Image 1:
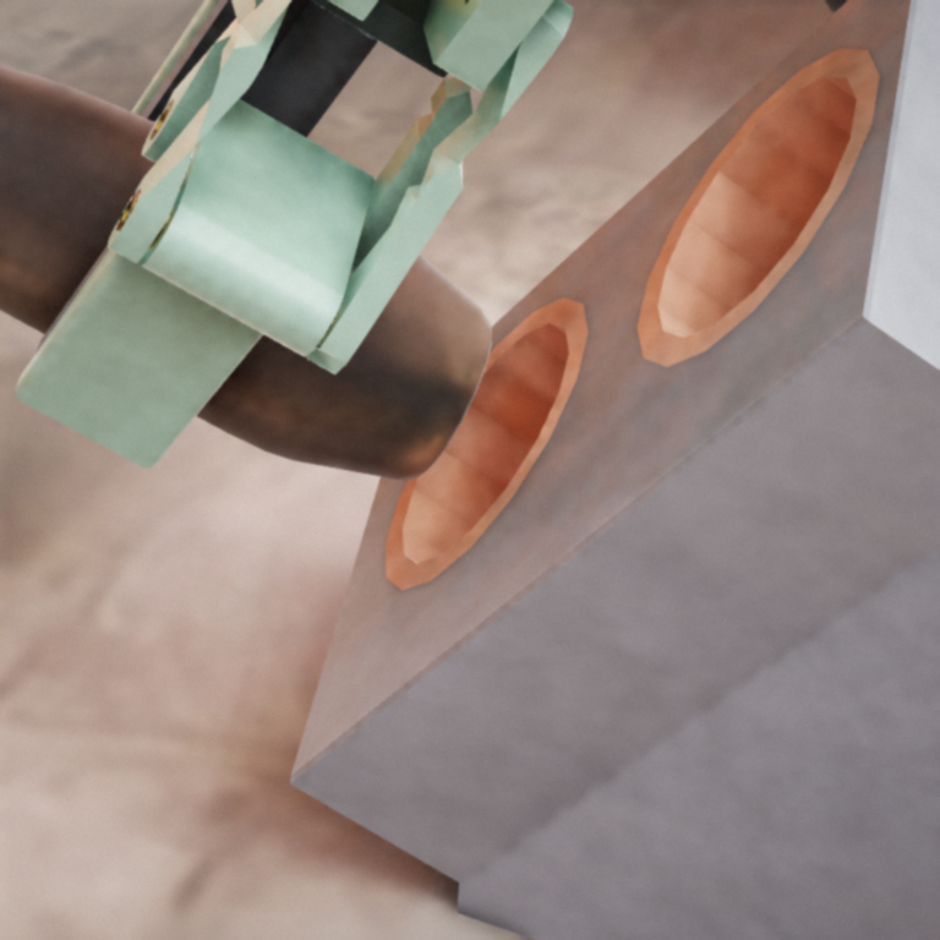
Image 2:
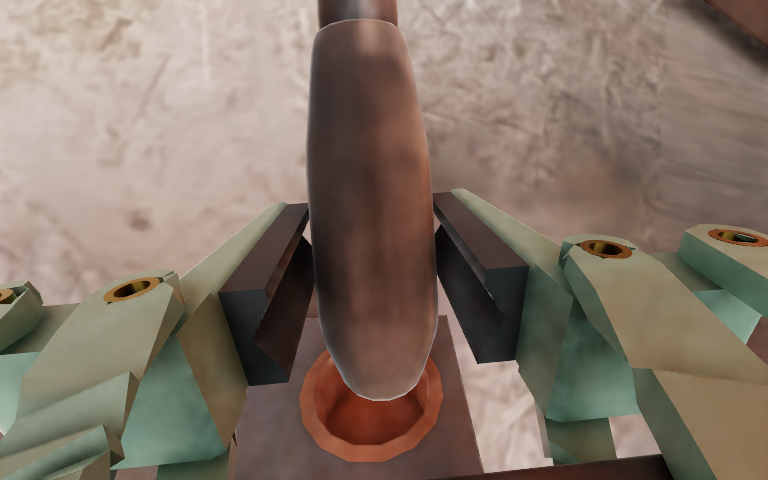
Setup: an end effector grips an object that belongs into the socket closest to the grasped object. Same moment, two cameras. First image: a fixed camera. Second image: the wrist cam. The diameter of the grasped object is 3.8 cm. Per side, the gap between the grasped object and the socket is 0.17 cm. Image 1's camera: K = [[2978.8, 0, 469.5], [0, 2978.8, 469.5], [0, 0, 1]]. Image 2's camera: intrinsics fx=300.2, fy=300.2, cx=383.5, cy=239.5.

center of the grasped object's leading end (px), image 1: [455, 401]
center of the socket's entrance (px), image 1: [483, 442]
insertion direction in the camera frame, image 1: [0.80, 0.51, 0.30]
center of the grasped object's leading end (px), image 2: [382, 371]
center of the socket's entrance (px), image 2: [371, 384]
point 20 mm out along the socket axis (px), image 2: [367, 344]
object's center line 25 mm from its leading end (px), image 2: [378, 310]
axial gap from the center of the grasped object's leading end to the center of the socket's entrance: 6.1 mm
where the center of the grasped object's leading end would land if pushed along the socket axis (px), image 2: [383, 382]
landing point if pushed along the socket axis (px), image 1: [487, 422]
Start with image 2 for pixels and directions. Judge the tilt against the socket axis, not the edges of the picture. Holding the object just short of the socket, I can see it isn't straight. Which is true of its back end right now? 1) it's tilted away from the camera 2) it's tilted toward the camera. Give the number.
1
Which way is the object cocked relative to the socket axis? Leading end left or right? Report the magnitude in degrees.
left, 1°
